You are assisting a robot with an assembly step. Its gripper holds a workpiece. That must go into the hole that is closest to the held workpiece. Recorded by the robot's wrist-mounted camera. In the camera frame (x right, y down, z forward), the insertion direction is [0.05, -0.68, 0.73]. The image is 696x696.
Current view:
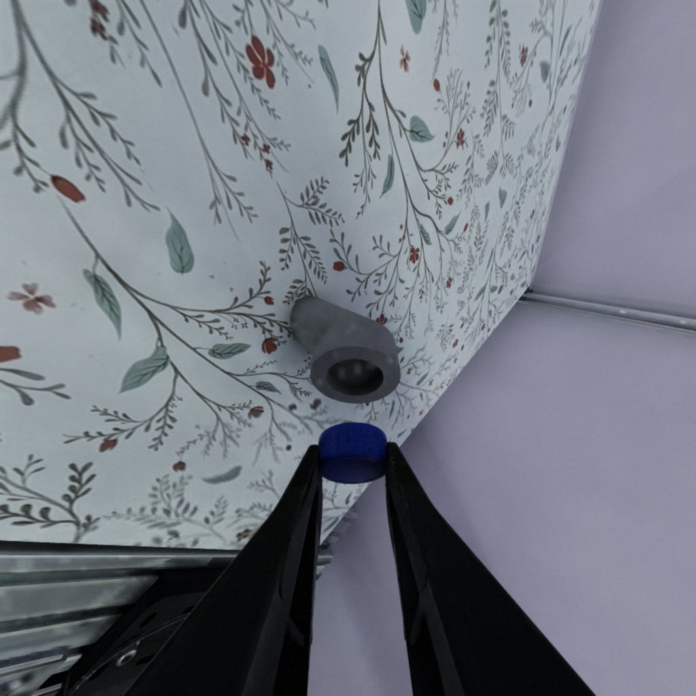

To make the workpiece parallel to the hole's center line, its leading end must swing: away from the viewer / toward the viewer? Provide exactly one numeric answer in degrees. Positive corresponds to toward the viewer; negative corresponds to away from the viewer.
+5
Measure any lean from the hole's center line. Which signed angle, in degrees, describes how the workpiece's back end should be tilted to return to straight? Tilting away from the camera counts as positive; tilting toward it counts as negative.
+5°
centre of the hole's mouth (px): [354, 378]
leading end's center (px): [352, 441]
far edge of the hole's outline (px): [354, 395]
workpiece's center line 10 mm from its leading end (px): [353, 464]
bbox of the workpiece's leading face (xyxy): [318, 422, 386, 457]
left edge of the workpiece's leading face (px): [318, 441]
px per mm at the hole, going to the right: 1.8
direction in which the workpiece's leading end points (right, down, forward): [-0.01, -0.63, 0.78]
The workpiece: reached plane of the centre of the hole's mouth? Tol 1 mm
no
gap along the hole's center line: 34.9 mm
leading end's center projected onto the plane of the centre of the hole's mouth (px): [354, 379]
